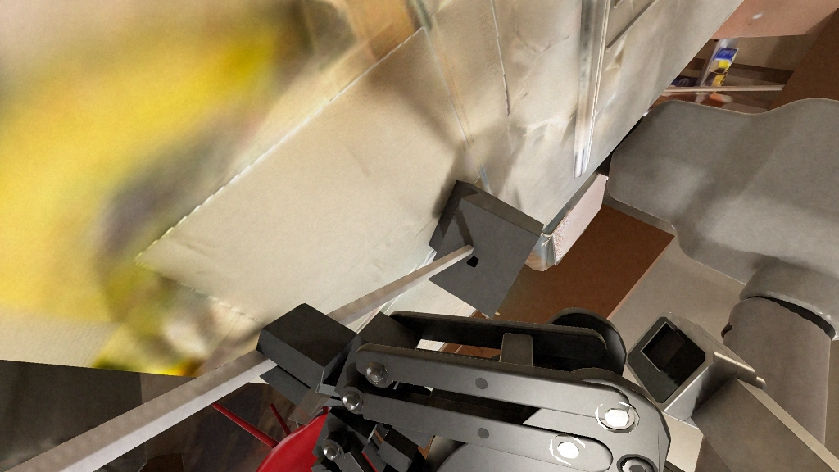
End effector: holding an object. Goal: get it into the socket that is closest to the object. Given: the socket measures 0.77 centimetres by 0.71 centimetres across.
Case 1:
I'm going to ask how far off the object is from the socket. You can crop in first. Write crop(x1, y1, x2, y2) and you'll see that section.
crop(430, 190, 530, 290)
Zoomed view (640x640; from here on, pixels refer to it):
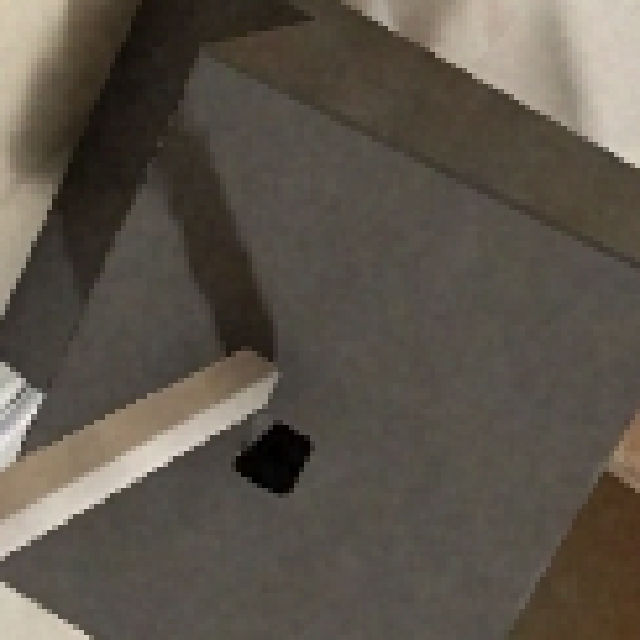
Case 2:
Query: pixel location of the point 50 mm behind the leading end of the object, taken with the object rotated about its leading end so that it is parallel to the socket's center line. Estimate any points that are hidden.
(91, 509)
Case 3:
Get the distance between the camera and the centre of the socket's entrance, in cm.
21.4 cm
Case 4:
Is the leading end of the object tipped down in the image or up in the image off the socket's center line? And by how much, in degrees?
Down, 1°
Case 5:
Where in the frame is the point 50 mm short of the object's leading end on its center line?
(46, 488)
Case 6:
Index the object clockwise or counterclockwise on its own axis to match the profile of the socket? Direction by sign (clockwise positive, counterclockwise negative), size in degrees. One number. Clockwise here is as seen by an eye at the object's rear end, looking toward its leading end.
0
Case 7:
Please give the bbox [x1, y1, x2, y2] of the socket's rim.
[228, 409, 316, 501]
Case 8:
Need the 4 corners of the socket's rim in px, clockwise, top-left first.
(258, 409), (316, 442), (286, 501), (228, 468)
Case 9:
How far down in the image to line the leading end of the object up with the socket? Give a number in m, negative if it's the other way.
0.009
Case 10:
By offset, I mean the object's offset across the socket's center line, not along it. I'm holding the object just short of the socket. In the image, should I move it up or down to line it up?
down
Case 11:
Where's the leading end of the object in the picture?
(251, 378)
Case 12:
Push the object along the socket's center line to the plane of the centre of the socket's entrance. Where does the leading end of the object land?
(259, 372)
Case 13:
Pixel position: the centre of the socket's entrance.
(272, 455)
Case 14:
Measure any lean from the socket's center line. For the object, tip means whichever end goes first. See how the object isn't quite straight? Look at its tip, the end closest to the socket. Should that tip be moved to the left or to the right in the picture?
Left
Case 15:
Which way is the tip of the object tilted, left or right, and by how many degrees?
Right, 5 degrees
